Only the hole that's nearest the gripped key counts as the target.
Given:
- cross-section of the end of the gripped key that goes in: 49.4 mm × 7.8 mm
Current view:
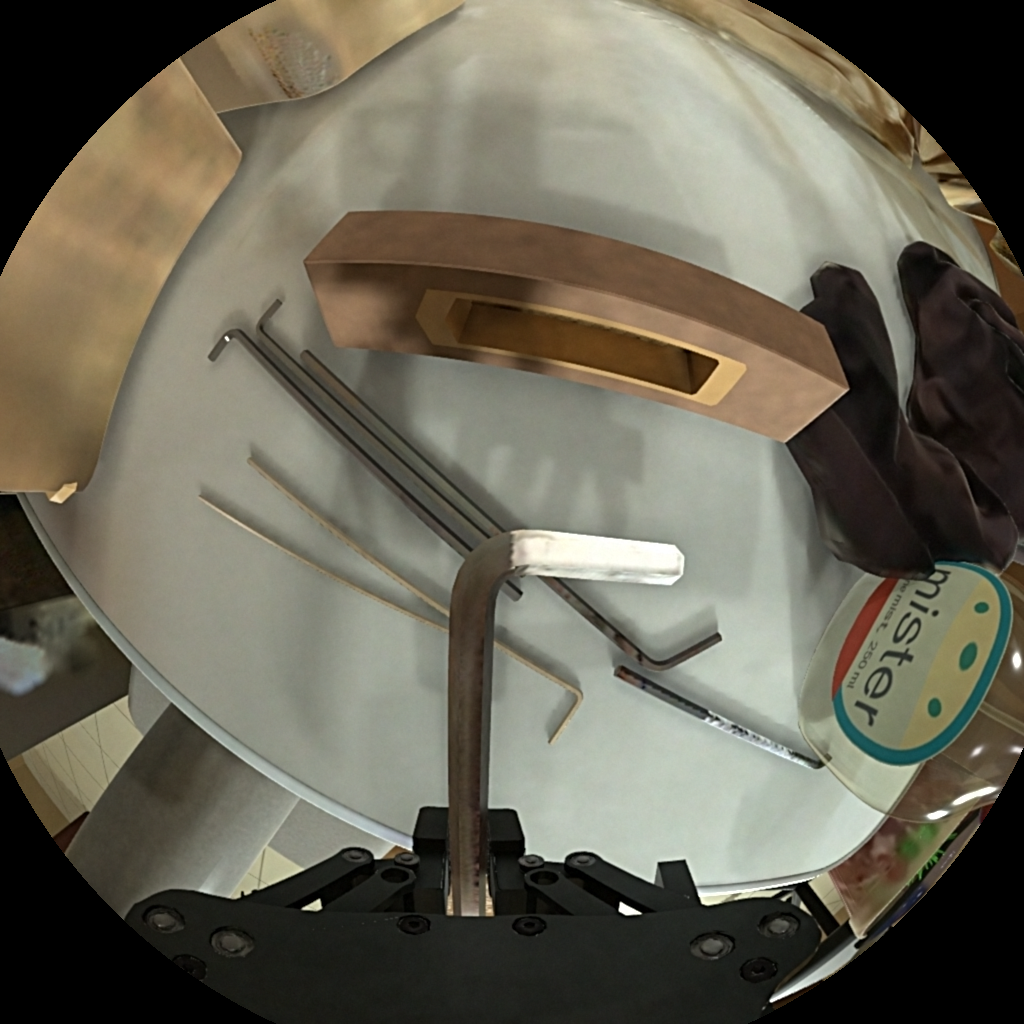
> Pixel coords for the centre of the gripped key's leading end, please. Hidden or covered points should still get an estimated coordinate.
(576,532)

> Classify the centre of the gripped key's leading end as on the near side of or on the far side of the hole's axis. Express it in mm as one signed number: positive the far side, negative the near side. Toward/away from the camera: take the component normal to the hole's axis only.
+23.5

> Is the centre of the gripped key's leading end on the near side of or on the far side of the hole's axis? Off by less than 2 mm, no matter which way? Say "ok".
far side

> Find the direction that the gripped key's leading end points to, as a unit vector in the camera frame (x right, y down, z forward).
[0.05, -0.99, 0.10]

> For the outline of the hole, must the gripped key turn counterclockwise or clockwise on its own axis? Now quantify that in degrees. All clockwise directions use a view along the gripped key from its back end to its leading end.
counterclockwise, 5°

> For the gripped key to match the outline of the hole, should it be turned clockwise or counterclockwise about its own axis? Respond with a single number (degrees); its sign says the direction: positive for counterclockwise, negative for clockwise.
+5

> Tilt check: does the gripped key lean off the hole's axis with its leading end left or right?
left

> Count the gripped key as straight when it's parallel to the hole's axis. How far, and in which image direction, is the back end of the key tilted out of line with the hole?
5° to the right

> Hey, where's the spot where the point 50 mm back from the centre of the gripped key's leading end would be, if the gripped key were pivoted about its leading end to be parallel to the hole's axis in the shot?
(538,775)

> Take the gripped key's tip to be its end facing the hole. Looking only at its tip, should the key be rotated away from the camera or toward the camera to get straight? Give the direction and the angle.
Away from the camera, 15°

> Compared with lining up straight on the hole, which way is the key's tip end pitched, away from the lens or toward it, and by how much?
Toward the lens, 15°

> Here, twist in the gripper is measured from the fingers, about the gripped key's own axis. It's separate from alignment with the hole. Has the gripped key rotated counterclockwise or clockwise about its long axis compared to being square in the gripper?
clockwise

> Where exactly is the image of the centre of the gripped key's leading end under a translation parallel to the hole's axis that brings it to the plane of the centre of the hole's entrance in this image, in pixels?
(588,415)

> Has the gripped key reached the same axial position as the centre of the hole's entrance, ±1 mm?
no

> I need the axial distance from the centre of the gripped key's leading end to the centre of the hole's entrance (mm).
29.5 mm
